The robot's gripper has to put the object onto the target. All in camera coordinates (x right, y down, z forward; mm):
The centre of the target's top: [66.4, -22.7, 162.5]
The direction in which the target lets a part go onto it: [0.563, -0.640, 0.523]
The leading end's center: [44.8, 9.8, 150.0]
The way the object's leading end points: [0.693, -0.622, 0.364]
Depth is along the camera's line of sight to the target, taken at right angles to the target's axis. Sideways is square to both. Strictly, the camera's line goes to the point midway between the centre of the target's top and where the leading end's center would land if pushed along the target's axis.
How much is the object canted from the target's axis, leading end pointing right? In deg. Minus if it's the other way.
9
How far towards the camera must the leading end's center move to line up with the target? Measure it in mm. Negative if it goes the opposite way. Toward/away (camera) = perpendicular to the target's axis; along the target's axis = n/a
10.8
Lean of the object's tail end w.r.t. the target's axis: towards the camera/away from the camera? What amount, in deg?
8 degrees away
